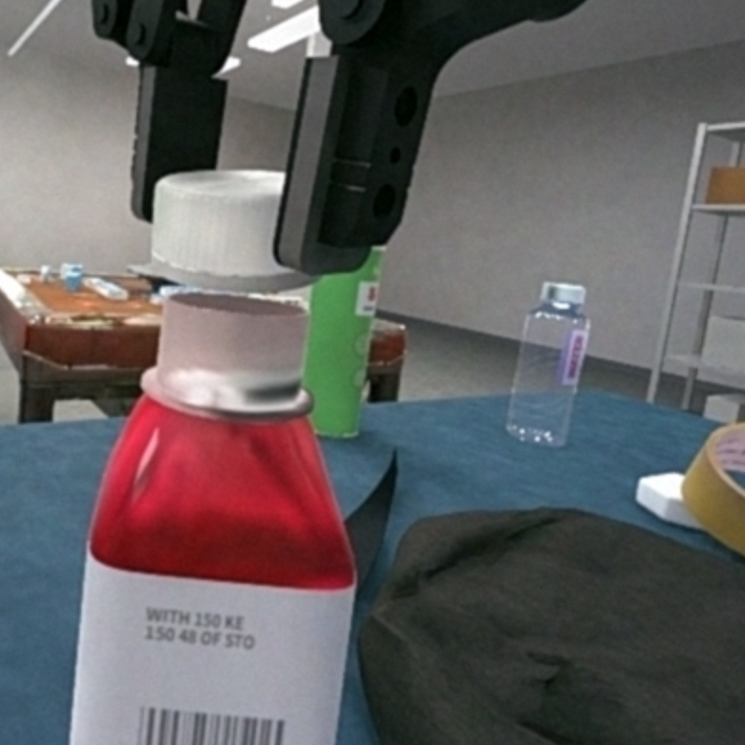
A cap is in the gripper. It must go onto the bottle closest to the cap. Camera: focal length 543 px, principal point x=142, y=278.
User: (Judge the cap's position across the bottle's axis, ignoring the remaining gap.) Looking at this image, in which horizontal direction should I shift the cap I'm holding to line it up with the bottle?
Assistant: To the right.

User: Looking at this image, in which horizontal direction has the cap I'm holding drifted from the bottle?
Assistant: To the left.

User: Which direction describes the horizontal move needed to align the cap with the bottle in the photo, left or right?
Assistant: Right

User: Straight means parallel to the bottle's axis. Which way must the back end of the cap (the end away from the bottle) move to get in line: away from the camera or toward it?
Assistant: Away from the camera

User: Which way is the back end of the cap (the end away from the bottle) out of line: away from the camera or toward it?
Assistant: Toward it

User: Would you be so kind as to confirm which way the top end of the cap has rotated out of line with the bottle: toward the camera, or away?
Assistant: Toward

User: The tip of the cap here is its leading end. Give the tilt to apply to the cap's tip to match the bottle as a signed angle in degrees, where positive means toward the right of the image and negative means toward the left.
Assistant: -3°
